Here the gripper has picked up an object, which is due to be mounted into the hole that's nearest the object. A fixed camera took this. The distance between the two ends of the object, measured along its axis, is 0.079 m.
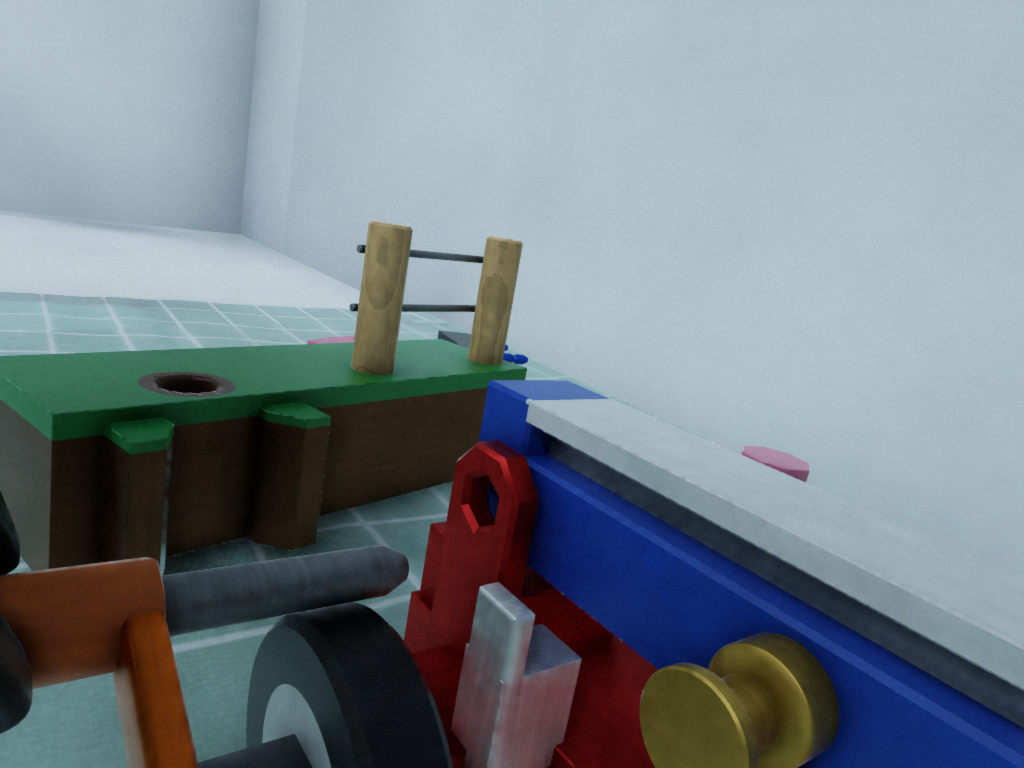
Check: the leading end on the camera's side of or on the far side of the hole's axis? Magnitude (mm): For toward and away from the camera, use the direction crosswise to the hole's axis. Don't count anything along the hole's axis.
far side, 5.1 mm
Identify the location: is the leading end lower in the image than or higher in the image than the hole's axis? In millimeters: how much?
lower, 8.8 mm
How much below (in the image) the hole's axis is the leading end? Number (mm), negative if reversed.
8.8
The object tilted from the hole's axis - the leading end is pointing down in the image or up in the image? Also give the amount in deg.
0°
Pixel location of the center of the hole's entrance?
x=479, y=501
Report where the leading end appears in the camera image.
x=403, y=566
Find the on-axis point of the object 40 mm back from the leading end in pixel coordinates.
x=131, y=611
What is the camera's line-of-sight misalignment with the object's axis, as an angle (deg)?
61°
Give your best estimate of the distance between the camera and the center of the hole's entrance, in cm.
12.5 cm
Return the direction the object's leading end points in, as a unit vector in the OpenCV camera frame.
[0.78, 0.01, 0.62]
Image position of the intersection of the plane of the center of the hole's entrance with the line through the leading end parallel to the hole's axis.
x=469, y=554
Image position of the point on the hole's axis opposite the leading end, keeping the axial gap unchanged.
x=411, y=509
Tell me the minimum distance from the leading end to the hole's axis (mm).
10.1 mm
